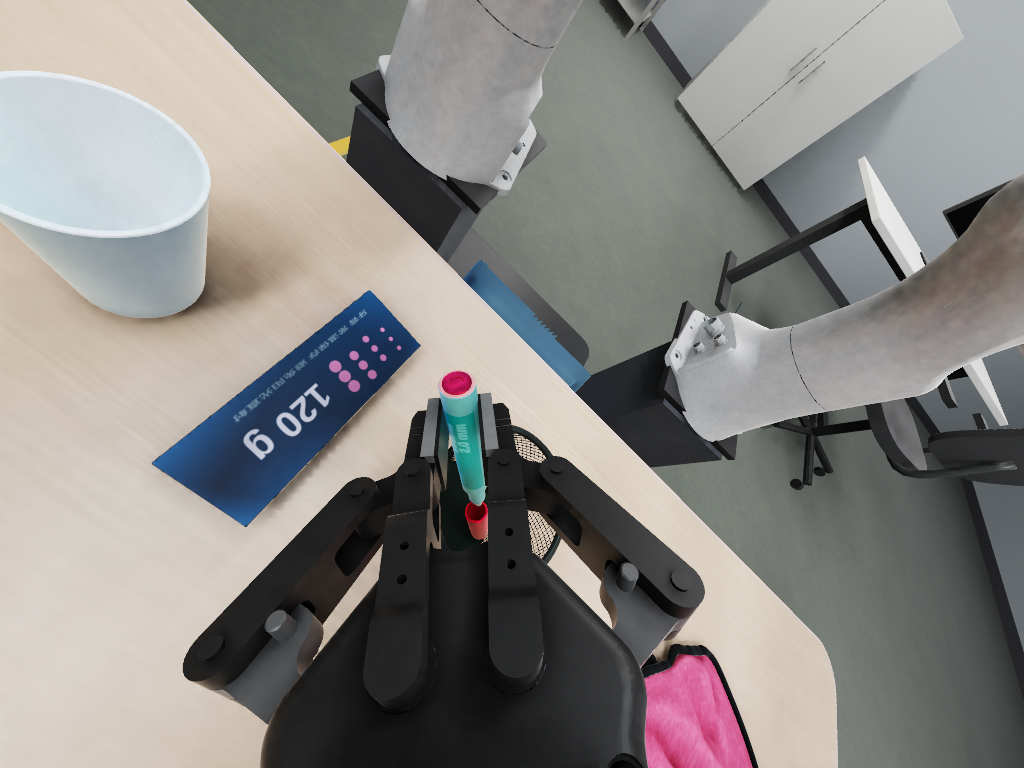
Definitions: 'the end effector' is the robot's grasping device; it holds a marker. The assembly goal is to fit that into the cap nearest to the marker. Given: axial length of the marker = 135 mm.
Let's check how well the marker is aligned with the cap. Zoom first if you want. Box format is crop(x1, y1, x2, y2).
crop(430, 470, 530, 570)
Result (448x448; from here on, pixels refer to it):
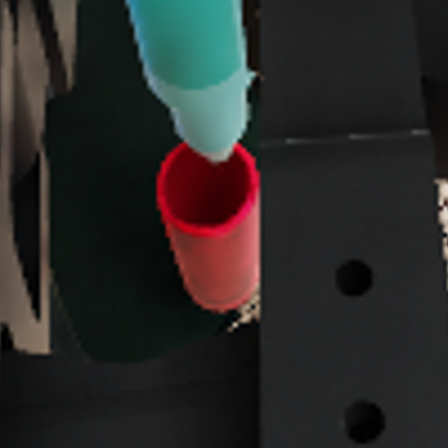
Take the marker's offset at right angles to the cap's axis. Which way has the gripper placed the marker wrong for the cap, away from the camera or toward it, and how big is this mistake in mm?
Away from the camera, 1.7 mm.
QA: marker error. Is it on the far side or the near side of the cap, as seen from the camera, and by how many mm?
Far side, 1.7 mm
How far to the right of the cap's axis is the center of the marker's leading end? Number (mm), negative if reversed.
2.5
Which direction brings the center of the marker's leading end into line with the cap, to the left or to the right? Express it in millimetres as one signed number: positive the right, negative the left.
-2.5
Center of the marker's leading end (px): x=218, y=153
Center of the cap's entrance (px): x=207, y=183
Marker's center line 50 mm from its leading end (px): x=193, y=13
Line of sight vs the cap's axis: 21°
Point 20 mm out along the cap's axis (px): x=198, y=134
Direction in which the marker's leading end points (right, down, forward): [0.00, 0.64, 0.77]
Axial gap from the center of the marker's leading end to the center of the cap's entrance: 6.8 mm
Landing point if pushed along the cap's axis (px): x=220, y=169
